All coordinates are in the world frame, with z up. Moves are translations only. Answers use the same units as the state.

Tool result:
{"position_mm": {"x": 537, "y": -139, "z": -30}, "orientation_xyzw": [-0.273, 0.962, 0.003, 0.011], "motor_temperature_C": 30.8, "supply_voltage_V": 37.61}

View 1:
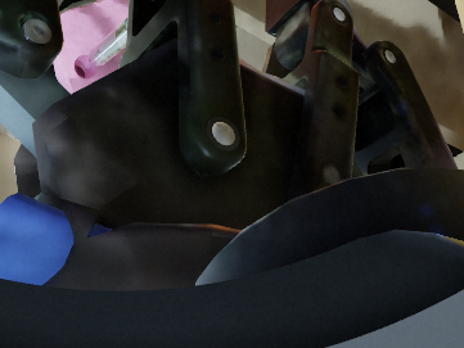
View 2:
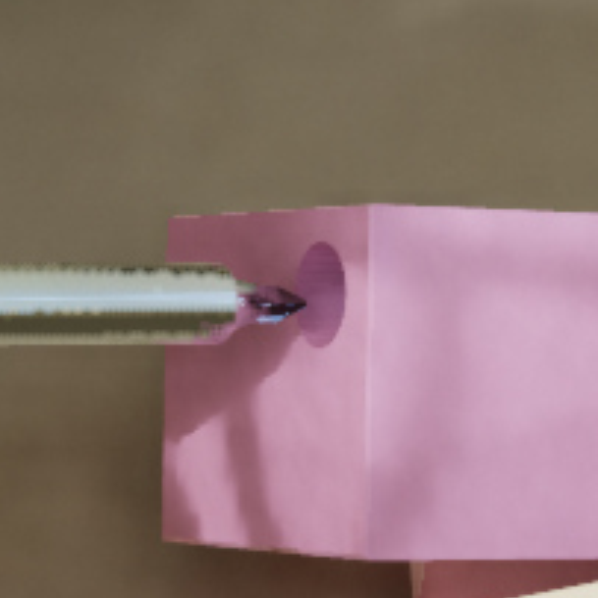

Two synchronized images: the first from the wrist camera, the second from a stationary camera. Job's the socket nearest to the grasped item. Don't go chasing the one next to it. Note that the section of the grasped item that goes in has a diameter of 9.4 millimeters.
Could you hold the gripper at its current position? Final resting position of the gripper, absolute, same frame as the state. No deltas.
{"x": 537, "y": -139, "z": -30}
